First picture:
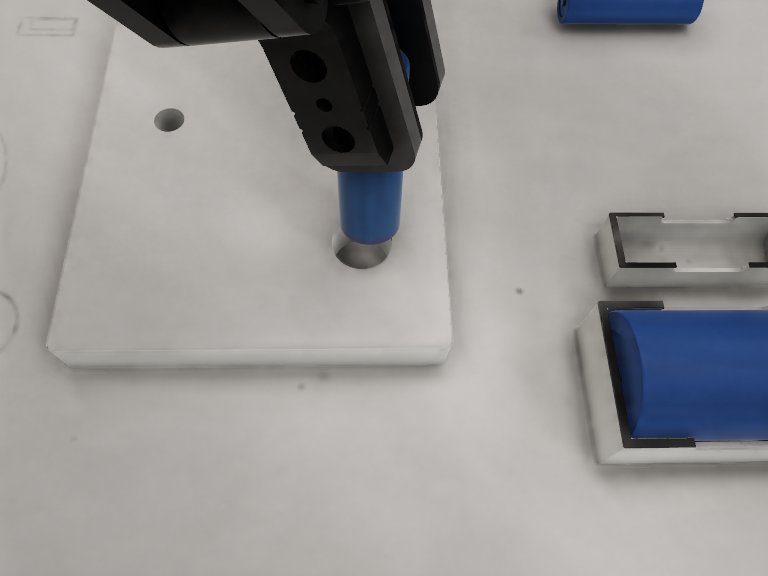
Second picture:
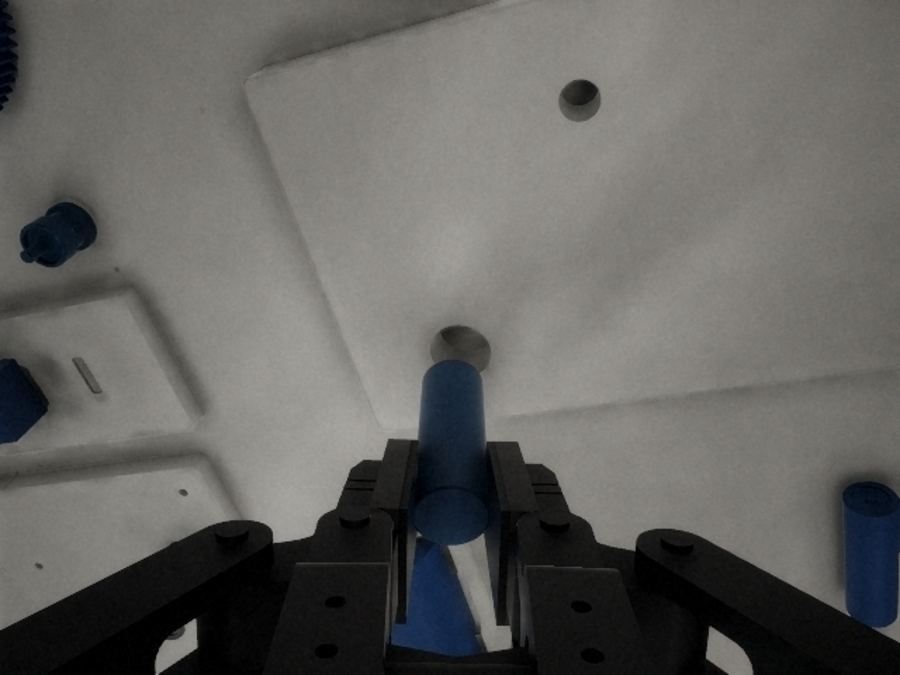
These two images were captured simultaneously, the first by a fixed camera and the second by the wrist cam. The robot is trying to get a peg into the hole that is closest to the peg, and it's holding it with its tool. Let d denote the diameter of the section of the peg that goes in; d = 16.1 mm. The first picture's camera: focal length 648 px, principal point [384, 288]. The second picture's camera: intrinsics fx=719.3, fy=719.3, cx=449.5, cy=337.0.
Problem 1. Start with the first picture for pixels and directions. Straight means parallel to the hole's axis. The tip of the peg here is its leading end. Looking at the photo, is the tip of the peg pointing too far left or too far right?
It's pointing too far right.
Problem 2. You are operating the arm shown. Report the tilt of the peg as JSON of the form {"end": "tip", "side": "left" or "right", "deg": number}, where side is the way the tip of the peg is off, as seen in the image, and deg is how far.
{"end": "tip", "side": "right", "deg": 2}
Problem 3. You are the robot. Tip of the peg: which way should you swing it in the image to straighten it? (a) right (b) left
b
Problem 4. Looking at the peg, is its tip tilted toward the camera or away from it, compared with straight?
toward
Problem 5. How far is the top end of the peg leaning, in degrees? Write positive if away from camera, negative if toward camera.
+9°
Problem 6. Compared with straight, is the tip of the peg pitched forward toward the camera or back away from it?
The tip is pitched forward toward the camera.
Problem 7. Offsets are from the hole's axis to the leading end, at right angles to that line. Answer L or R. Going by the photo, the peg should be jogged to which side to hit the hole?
L
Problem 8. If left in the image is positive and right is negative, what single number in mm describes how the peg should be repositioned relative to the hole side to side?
+2.1 mm
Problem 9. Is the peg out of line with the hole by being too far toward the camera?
Yes
